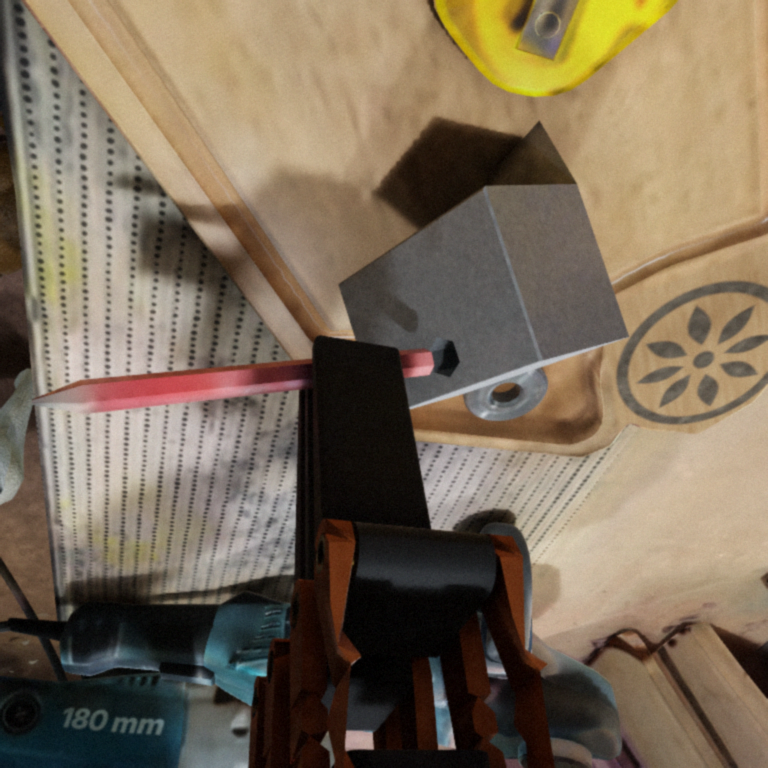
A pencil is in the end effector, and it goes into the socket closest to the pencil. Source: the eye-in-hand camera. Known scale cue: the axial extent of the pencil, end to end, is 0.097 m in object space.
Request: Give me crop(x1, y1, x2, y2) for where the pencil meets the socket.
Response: crop(410, 290, 530, 410)
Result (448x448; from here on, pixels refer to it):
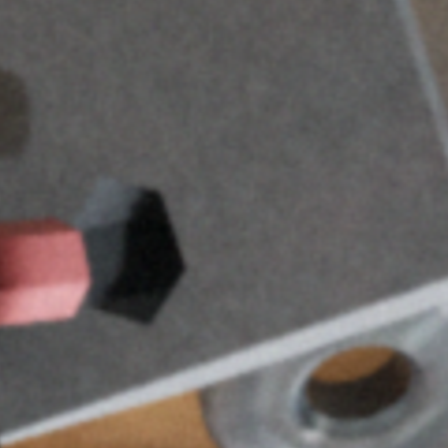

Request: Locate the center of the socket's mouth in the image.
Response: (125, 250)

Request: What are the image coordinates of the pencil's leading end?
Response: (62, 267)

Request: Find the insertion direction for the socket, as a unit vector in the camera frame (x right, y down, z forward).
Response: [0.76, -0.19, 0.62]

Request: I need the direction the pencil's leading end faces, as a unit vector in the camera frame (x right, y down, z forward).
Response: [0.88, -0.10, 0.47]

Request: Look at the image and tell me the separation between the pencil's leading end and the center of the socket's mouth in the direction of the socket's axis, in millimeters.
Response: 10.9 mm

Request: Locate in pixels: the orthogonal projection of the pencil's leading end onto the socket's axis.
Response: (22, 274)

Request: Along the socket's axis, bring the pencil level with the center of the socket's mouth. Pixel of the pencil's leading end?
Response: (165, 242)

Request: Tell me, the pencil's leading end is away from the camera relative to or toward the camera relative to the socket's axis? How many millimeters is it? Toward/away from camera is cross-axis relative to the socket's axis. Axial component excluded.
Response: toward, 4.6 mm

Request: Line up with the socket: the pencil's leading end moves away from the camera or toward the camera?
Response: away

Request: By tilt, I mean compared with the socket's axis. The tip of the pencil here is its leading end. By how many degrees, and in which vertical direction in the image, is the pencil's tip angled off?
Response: 6° down

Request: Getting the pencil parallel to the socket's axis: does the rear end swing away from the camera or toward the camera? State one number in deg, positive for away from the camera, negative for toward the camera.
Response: -10
